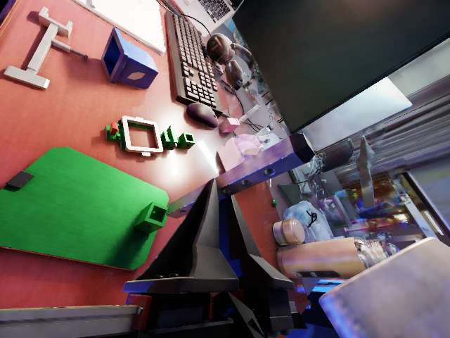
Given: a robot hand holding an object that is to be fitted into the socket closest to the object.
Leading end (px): (171, 211)
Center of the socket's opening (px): (158, 214)
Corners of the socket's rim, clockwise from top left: (154, 205), (166, 210), (161, 222), (149, 218)
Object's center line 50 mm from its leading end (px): (197, 199)
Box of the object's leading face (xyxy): [165, 204, 177, 219]
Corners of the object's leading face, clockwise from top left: (168, 204), (177, 208), (175, 219), (165, 215)
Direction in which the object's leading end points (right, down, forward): [-0.71, 0.41, 0.57]
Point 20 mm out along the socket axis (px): (165, 209)

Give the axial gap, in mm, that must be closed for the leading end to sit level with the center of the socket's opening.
Unclear at this size: probably 0 to 21 mm. A closer look would help.
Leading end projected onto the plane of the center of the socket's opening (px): (165, 215)
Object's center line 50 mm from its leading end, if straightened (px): (194, 198)

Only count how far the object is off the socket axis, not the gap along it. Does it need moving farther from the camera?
No.

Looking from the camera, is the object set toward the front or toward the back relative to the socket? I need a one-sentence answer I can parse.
It is set toward the back.

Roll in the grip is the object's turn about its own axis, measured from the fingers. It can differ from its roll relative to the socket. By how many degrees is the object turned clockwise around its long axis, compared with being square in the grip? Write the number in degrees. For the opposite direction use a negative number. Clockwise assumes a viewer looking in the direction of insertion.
1

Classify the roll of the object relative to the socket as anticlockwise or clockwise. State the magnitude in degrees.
Anticlockwise, 4 degrees

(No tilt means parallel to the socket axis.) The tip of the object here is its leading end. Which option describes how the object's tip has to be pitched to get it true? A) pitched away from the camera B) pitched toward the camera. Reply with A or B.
A

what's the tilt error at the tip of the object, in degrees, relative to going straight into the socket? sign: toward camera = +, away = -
+4°
